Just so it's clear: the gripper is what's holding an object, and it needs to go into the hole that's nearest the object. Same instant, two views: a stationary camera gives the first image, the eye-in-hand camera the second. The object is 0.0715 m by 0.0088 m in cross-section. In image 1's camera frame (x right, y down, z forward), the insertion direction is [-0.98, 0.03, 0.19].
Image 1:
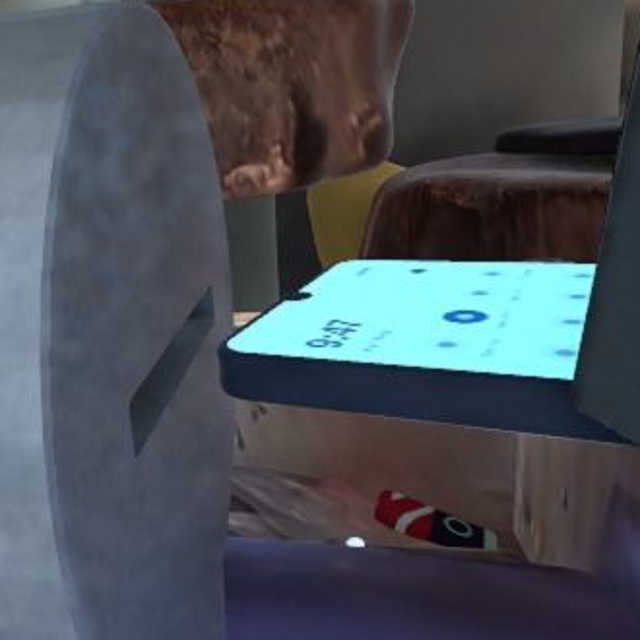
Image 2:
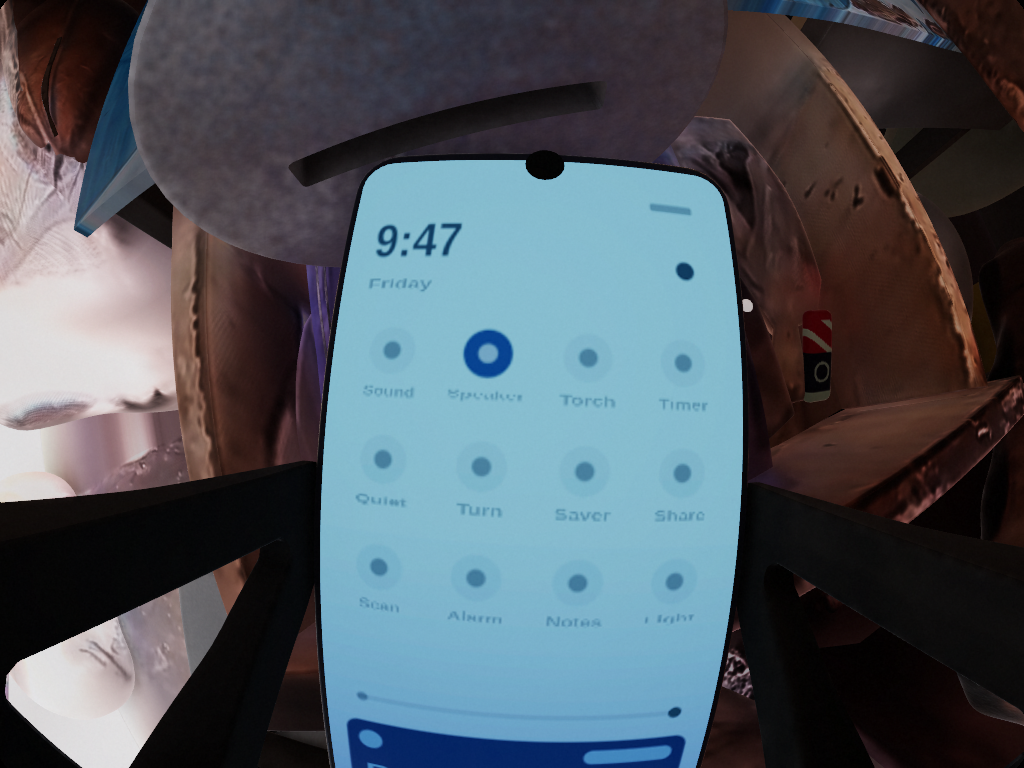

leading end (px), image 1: (281, 315)
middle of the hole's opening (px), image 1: (181, 352)
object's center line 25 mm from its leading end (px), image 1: (396, 321)
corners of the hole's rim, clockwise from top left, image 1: (211, 283), (215, 321), (135, 460), (127, 402)
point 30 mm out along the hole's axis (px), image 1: (332, 348)
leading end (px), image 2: (544, 164)
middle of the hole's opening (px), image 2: (448, 124)
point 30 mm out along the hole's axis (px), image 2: (480, 235)
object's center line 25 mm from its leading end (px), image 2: (541, 278)
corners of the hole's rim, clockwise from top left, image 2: (285, 164), (608, 79), (602, 108), (304, 188)
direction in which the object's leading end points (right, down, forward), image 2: [0.05, -0.99, 0.16]
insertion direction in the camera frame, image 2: [-0.26, -0.95, 0.15]
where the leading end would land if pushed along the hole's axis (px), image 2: (518, 101)
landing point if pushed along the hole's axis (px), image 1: (196, 317)

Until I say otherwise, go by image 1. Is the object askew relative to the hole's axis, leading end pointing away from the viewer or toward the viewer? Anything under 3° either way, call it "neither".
away

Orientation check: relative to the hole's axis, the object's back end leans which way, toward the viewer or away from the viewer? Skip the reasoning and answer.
toward

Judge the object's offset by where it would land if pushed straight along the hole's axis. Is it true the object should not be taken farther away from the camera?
Yes
